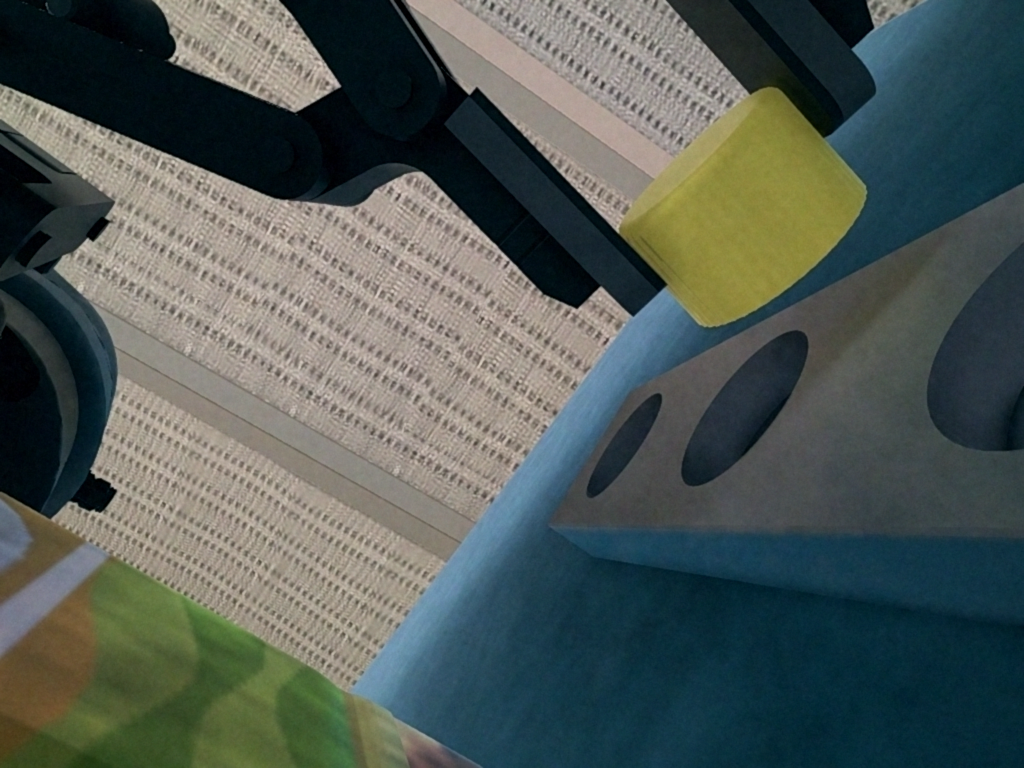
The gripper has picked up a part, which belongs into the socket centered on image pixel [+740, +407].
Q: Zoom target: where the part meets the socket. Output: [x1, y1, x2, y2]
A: [414, 30, 1024, 640]
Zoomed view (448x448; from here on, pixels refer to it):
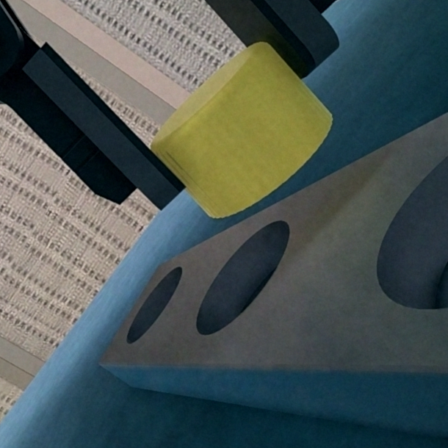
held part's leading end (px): [265, 166]
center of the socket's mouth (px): [239, 277]
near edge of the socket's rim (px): [255, 297]
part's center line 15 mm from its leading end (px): [217, 113]
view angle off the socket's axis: 72 degrees
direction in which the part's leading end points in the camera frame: [0.71, 0.68, 0.17]
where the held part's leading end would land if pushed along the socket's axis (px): [313, 199]

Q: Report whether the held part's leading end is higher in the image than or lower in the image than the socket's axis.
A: higher

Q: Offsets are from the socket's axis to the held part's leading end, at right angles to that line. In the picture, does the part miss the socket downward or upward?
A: It misses upward in the picture.

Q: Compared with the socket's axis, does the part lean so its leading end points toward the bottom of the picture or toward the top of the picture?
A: down

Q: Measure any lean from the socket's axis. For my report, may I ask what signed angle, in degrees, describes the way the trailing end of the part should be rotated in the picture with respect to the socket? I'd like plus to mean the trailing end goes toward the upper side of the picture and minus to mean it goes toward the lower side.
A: -11°

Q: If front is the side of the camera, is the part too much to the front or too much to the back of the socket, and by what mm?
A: Too much to the front, 5.2 mm.

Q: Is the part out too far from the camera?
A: No

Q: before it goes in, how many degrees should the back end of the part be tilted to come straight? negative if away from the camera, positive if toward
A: -5°

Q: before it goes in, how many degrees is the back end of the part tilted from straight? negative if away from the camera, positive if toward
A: +5°
